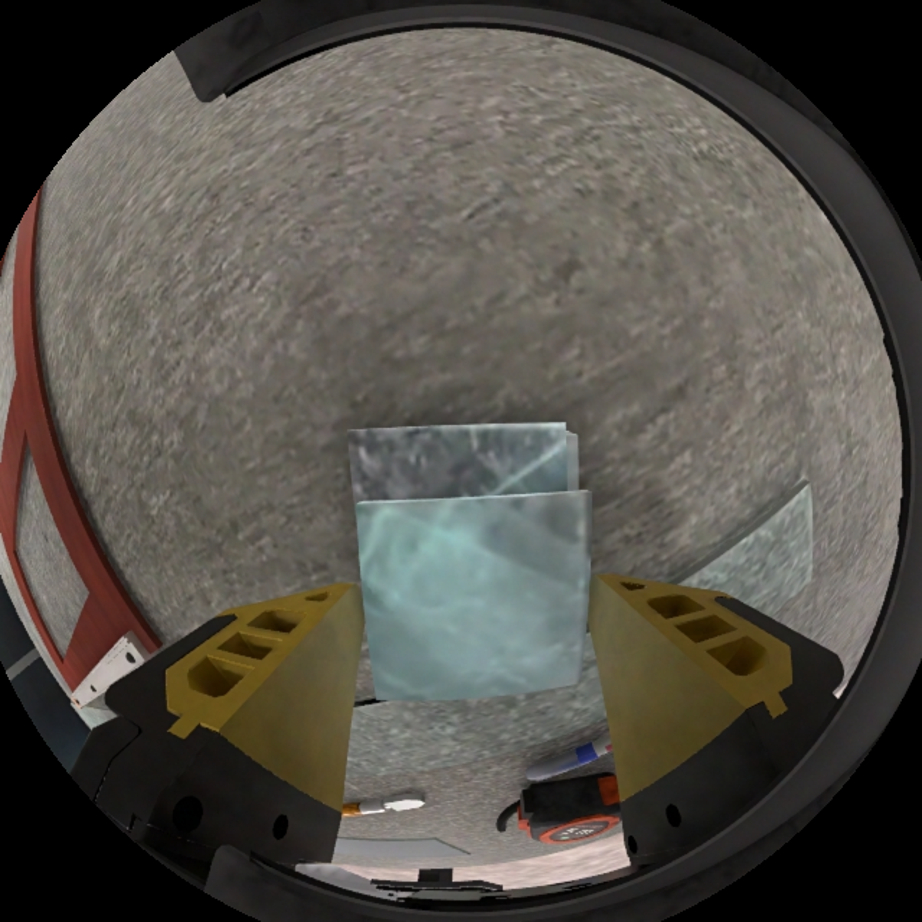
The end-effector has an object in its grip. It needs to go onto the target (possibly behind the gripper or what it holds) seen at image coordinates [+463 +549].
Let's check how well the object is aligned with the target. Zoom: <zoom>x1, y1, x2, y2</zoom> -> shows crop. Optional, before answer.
<zoom>180, 330, 650, 800</zoom>
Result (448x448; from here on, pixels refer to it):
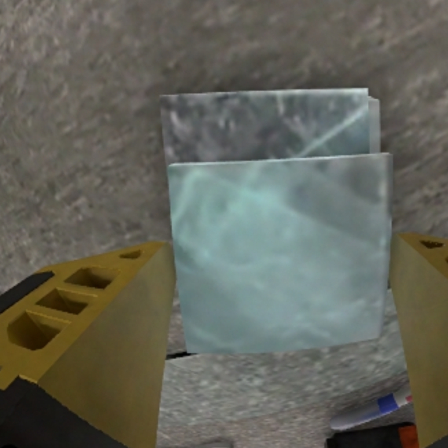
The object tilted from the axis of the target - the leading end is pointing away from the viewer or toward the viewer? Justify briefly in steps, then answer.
Leading end at x=282, y=263
10 mm back along its center line: x=282, y=277
If it were straight, that would be at x=282, y=282
The difference has a component of 4.7 px toward the viewer
At about 2.73 px/mm, that's 4.7 / 2.73 = 1.7 mm
Its rear end leans asin(1.7 / 10) = 10° that way, so its leading end points away from the viewer
Final answer: Away
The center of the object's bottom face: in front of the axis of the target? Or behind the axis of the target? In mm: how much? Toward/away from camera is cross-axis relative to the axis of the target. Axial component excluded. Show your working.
Leading end at x=282, y=263, target at x=270, y=209
Gap along the axis ≈ 8.3 mm
Pushed straight on, it lands at x=281, y=249
Its miss has a component of 40.2 px away from the viewer
Scale that way ≈ 2.68 px/mm
Offset = 40.2 / 2.68 = 15.0 mm
Final answer: Behind, 15.0 mm
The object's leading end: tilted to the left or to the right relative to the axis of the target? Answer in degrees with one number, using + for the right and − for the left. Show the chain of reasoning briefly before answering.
Leading end at x=282, y=263
10 mm back along its center line: x=282, y=277
If it were straight, that would be at x=282, y=282
The difference has a component of 0.4 px to the right
At about 3.54 px/mm, that's 0.4 / 3.54 = 0.1 mm
Its rear end leans asin(0.1 / 10) = 1° that way, so its leading end points to the left
Final answer: -1
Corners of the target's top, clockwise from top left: x=157, y=95, x=376, y=86, x=364, y=293, x=186, y=297
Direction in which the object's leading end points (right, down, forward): [0.02, 0.00, 1.00]
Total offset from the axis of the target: 15.5 mm
